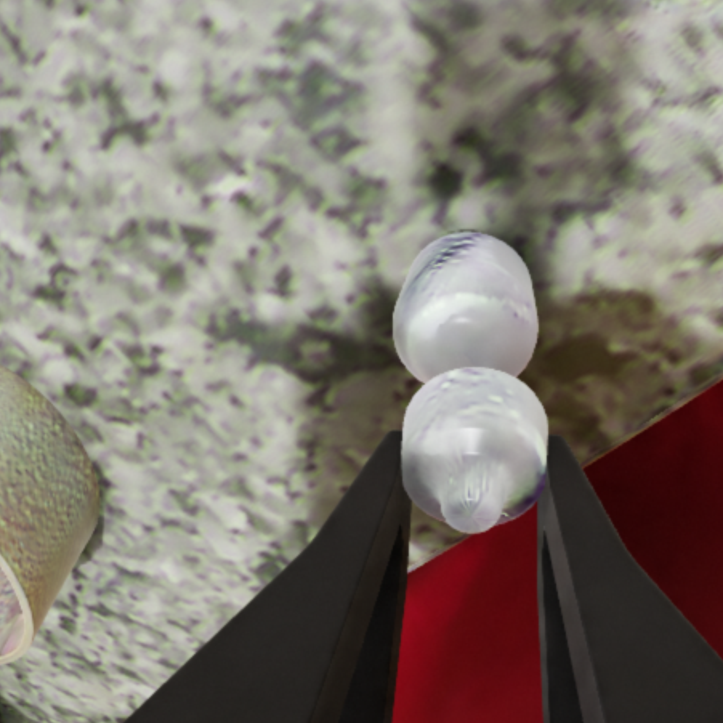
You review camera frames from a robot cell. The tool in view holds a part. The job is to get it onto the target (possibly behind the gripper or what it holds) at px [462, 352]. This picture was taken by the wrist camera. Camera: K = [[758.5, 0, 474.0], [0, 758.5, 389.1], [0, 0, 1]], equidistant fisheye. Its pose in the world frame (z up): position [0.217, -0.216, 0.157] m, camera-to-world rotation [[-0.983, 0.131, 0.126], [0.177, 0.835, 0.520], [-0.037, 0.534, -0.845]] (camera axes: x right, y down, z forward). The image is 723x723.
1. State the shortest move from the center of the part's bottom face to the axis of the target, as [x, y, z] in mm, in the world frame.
[3.9, 1.5, 0.0]

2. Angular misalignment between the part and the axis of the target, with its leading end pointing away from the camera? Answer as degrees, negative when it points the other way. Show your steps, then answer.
If it were straight, the part would be seen about 35° from end-on
It's seen about 38° from end-on
Its rear end leans 38 - 35 = 3° away from the camera, so its leading end points toward the camera
Answer: -3

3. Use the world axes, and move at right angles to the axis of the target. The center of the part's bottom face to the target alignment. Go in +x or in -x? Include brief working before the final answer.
Move right ≈ -3.4 mm, along [-0.97, 0.25, 0.00]
Move away from the camera ≈ 2.4 mm, along [0.25, 0.97, 0.00]
x: -3.4 × -0.97 + 2.4 × 0.25 = 3.9 mm
Answer: +x

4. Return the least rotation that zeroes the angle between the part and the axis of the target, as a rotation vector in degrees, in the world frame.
[3, 0, 0]

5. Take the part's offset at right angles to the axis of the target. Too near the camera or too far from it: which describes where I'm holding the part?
Too near the camera.

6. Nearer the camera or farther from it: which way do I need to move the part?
Farther from it.
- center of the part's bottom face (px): x=476, y=423
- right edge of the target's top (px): x=507, y=356
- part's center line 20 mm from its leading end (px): x=471, y=511
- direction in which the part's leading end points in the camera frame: [0.03, -0.58, 0.81]
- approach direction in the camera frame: [0.04, -0.53, 0.84]
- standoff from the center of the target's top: 26.8 mm
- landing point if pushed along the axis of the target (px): x=481, y=342
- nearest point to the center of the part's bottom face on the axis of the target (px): x=454, y=434
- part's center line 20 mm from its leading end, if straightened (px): x=470, y=505
